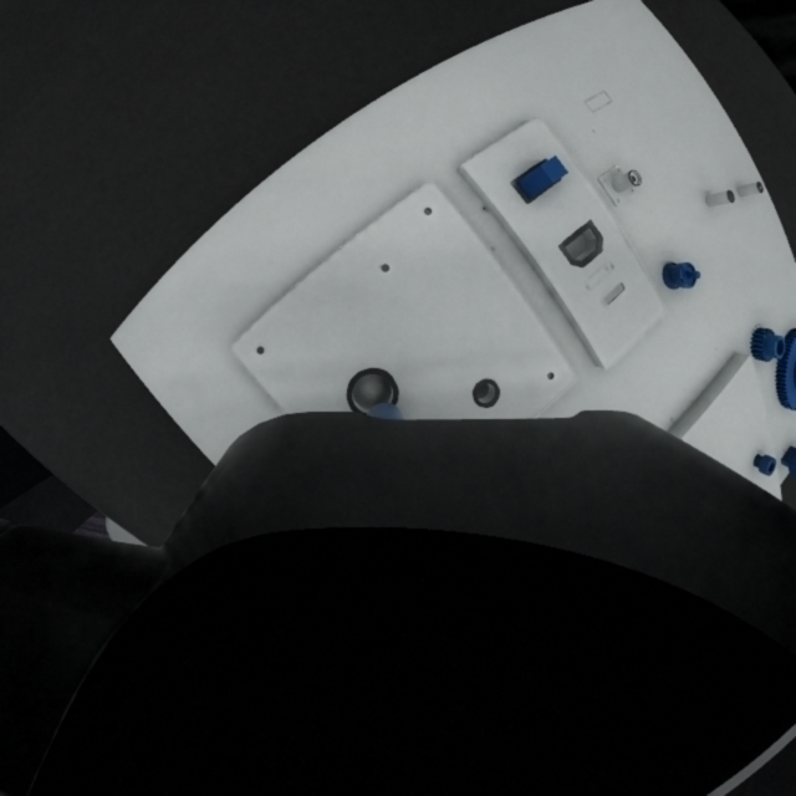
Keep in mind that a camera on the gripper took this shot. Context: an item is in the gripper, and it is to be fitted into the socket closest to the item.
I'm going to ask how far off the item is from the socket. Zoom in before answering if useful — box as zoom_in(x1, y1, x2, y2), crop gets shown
zoom_in(280, 340, 440, 500)
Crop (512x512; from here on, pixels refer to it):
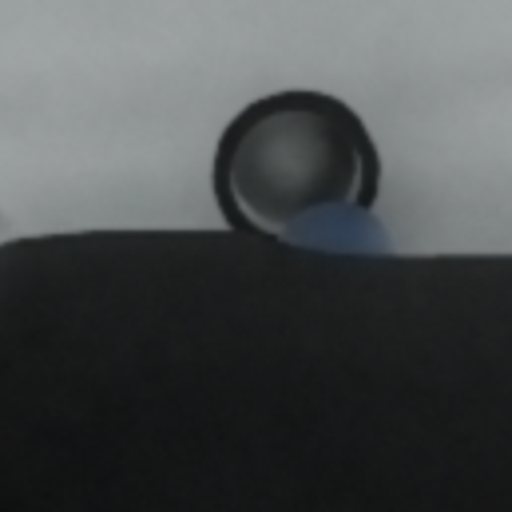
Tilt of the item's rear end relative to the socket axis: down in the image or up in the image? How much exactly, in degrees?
Unclear from this view: probably between 17.0° up and 20.0° down. I'd look again from closer, or from another side.
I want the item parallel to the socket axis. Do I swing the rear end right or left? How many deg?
Unclear from this view: probably between 8.0° left and 30.0° right. A closer look or another angle would help.
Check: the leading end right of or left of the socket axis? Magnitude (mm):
Right, 4.9 mm
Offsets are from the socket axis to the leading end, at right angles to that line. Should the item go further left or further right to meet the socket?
left
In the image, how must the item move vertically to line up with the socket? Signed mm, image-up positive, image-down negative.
+10.8 mm
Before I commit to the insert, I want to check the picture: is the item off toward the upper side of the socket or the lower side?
It's off toward the lower side in the picture.
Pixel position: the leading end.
(335, 260)
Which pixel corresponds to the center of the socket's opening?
(295, 175)
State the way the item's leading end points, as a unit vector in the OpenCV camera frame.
[-0.09, -0.21, 0.97]
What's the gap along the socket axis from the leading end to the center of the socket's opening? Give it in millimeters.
Can't tell exactly from nearly end-on: roughly 0 to 10 mm. A side view would help.
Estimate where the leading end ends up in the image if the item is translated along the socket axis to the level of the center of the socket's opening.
(333, 254)
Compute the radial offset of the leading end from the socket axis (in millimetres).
11.9 mm
